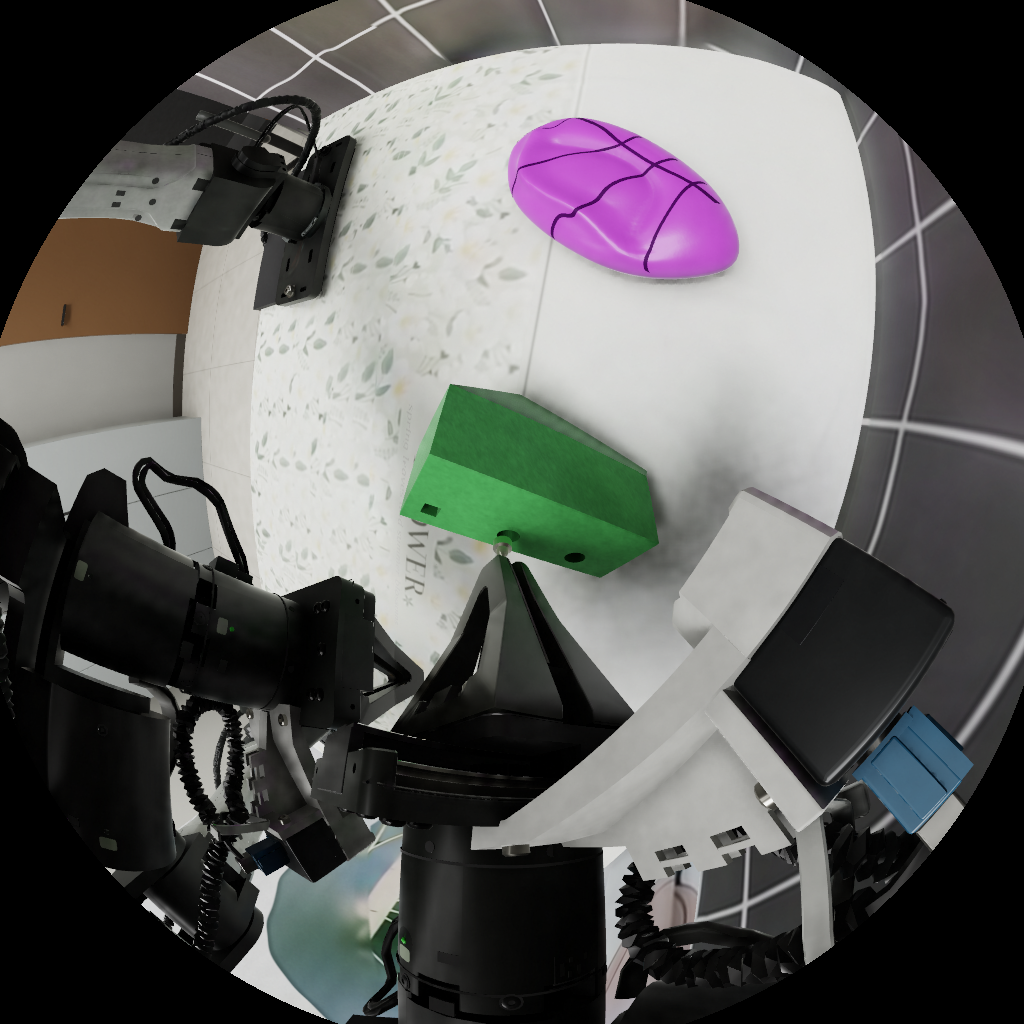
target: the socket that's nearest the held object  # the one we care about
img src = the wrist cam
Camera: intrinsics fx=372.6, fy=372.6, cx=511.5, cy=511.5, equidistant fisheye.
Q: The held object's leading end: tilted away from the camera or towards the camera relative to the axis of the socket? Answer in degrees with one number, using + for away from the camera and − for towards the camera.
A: 13

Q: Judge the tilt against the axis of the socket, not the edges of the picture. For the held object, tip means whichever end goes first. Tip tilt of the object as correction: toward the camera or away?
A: As correction, the tip should be tilted 13° toward the camera.
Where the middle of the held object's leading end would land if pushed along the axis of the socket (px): (503, 525)
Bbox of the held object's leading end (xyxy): [493, 535, 511, 548]
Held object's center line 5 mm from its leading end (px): (502, 550)
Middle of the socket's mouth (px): (508, 536)
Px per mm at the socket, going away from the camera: 1.1
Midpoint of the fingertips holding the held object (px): (504, 566)

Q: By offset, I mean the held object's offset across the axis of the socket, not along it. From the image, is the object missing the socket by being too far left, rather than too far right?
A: Yes

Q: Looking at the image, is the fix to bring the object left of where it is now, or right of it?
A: The fix is to bring it right.
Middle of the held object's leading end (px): (502, 542)

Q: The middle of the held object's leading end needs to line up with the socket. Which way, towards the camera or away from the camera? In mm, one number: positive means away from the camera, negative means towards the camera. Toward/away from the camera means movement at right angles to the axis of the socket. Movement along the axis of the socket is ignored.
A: 9

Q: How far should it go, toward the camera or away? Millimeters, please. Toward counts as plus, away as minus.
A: -9 mm
